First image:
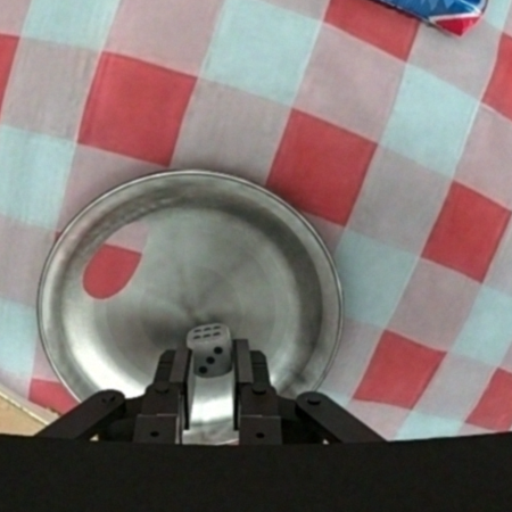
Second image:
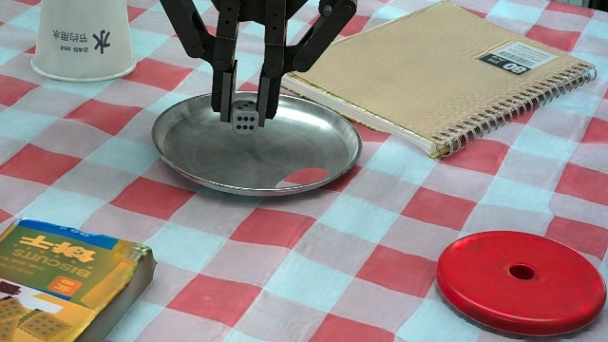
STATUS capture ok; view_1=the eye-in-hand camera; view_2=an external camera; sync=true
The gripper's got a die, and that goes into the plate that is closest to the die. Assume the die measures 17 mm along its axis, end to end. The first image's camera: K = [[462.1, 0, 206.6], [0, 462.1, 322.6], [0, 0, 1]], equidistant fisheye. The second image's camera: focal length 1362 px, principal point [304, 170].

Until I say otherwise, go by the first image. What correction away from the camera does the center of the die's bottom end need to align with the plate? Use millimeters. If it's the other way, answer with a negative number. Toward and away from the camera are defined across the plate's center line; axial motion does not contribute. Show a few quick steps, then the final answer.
The first image: leading end at [211, 341], plate at [188, 325]
The second image: leading end at [243, 128], plate at [257, 138]
Let g be the gap along the axis, d the offset away from the first image's camera, and s the offset to the right in the first image
s ≈ 10.4 mm
In the first image it looks 5.9 mm out along the axis: 0.43 g + 0.9 d - 0.05 s = 5.9
In the second image it looks 5.9 mm out along the axis: 0.89 g + 0.46 d + 0.06 s = 5.9
Solving: g = 3.0 mm, d = 5.7 mm
Answer: -5.7

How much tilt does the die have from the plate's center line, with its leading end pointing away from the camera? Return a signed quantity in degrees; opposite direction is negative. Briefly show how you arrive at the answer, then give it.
If it were straight, the die would be seen about 27° from end-on
It's seen about 27° from end-on
Its tail end leans 27 - 27 = 0°
Answer: 0

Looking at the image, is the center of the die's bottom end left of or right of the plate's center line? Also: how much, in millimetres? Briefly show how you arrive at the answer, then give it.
Leading end at [211, 341], plate at [188, 325]
Gap along the axis ≈ 2.9 mm
Pushed straight in, it lands at [211, 338]
Its miss has a component of 23.5 px right
Scale that way ≈ 2.27 px/mm
Offset = 23.5 / 2.27 = 10.4 mm
Answer: Right, 10.4 mm
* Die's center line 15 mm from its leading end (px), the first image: [210, 358]
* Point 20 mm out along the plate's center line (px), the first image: [186, 346]
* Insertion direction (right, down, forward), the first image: [0.01, -0.42, 0.91]
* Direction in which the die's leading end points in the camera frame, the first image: [0.03, -0.42, 0.91]
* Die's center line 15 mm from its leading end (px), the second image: [245, 108]
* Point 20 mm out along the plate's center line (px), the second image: [259, 111]
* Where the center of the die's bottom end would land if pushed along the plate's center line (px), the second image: [243, 132]

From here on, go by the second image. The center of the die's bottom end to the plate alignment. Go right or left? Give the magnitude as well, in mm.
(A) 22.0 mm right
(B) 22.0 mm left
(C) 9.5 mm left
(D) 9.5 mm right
D

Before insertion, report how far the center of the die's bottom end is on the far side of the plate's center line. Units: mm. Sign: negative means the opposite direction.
+7.2

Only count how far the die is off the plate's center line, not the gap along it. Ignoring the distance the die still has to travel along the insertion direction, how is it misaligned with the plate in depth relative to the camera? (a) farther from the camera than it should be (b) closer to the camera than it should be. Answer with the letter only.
a

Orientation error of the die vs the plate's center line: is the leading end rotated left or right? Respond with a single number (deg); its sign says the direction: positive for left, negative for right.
+1
